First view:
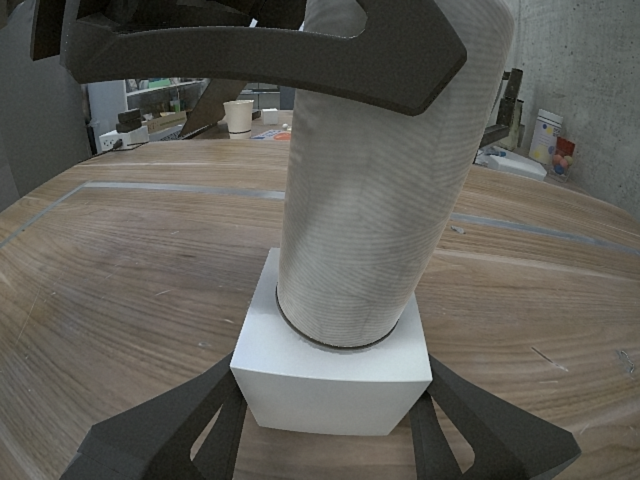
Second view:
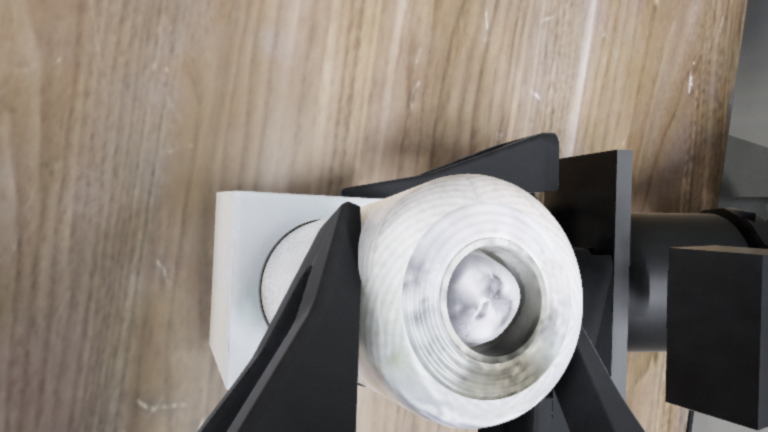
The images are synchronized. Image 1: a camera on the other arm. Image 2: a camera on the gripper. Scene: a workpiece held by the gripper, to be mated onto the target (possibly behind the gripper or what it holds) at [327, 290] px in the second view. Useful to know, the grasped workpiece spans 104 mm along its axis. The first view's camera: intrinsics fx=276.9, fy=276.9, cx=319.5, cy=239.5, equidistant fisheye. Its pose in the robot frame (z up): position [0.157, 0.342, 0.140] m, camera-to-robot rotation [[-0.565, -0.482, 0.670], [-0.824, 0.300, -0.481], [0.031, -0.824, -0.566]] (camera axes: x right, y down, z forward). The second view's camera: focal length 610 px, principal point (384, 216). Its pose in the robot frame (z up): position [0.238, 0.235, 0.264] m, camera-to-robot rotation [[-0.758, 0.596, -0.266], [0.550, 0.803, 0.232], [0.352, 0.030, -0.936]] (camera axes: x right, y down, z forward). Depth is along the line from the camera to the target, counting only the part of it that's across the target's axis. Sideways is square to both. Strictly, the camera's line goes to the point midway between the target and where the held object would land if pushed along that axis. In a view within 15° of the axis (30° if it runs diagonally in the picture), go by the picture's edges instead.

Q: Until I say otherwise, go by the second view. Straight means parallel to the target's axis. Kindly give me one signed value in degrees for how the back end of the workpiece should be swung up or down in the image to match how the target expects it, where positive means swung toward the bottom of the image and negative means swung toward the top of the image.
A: +7°
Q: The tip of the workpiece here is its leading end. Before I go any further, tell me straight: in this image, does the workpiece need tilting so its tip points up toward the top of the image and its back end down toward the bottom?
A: Yes
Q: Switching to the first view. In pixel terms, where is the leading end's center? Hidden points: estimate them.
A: (339, 296)
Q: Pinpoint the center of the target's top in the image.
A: (336, 302)
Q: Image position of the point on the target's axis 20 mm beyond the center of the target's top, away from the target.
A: (340, 262)
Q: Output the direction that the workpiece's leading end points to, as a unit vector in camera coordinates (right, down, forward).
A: [-0.15, 0.80, 0.59]
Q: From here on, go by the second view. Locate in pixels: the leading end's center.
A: (329, 289)
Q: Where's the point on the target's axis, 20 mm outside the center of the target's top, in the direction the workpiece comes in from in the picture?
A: (344, 299)
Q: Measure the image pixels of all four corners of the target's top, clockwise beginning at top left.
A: (234, 189), (420, 200), (410, 380), (225, 391)
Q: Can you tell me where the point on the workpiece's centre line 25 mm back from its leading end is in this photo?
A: (353, 290)
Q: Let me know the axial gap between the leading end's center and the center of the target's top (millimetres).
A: 3.3
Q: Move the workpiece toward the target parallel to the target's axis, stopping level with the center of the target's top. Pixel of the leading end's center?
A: (326, 287)
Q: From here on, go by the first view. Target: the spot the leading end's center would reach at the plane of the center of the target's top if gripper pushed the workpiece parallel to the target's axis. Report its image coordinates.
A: (338, 302)
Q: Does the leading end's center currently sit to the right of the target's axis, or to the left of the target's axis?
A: right
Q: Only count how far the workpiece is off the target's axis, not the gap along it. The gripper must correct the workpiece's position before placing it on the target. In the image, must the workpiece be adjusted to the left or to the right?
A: To the left
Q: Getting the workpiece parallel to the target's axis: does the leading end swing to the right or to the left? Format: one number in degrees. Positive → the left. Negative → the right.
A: -7
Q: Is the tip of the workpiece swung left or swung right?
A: It's swung left.
